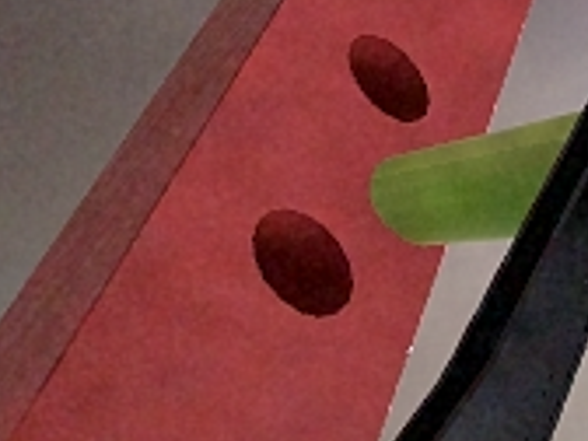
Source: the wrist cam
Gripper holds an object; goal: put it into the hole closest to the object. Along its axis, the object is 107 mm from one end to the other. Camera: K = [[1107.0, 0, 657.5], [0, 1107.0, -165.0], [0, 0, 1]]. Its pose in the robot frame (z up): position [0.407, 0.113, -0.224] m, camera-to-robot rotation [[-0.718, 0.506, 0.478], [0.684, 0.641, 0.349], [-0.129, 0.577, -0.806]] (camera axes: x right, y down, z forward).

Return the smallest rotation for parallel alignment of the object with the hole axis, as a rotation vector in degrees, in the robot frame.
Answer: [0, -15, 4]

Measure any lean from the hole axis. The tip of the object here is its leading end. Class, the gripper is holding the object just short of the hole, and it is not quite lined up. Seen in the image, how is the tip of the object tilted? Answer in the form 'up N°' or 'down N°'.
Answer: up 11°

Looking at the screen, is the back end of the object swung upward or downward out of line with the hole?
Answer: downward

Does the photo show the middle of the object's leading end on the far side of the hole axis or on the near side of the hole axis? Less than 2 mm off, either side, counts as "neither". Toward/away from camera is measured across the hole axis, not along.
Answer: neither

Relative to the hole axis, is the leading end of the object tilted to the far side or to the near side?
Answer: Far side

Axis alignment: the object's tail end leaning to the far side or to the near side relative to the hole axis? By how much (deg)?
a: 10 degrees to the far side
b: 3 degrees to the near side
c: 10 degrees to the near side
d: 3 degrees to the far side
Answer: c
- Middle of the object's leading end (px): (399, 202)
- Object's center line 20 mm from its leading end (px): (476, 190)
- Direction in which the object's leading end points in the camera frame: [-0.70, 0.30, 0.65]

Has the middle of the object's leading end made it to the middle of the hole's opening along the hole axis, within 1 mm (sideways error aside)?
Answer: No
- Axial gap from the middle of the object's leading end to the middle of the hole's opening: 26 mm
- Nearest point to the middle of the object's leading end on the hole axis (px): (400, 207)
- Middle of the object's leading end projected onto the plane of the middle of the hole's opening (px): (302, 258)
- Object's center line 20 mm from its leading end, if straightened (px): (482, 155)
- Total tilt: 15 degrees
